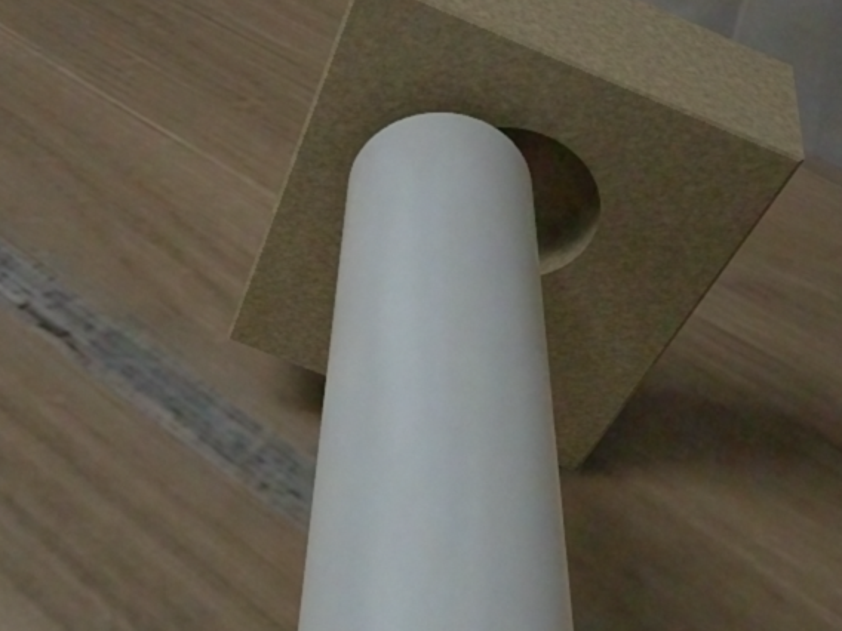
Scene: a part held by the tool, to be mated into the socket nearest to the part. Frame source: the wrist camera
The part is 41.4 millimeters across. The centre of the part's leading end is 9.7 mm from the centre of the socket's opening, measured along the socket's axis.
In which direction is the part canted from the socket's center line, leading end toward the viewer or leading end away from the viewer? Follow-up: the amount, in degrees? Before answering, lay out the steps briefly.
If it were straight, the part would be seen about 35° from end-on
It's seen about 33° from end-on
Its back end leans 35 - 33 = 2° toward the viewer, so its leading end points away from the viewer
Answer: Away, 2°
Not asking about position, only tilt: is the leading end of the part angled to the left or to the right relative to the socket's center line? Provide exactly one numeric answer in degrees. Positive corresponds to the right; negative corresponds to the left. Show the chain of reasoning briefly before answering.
Leading end at (439, 189)
50 mm back along its center line: (438, 330)
If it were straight, that would be at (402, 332)
The difference has a component of 34.7 px to the right
At about 5.09 px/mm, that's 34.7 / 5.09 = 6.8 mm
Its back end leans asin(6.8 / 50) = 8° that way, so its leading end points to the left
Answer: -8
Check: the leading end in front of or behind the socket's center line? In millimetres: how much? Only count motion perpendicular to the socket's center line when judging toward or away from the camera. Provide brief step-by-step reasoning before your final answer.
Leading end at (439, 189), socket at (508, 206)
Gap along the axis ≈ 9.7 mm
Pushed straight in, it lands at (445, 165)
Its miss has a component of 26.6 px toward the viewer
Scale that way ≈ 3.53 px/mm
Offset = 26.6 / 3.53 = 7.5 mm
Answer: In front, 7.5 mm
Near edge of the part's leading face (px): (454, 110)
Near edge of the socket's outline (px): (527, 129)
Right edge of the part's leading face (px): (528, 201)
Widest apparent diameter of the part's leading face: 181 px
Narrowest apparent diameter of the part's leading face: 151 px
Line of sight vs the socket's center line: 35°
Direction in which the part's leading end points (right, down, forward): [0.03, -0.65, 0.76]
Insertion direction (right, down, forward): [0.17, -0.65, 0.74]
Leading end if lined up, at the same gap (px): (504, 230)
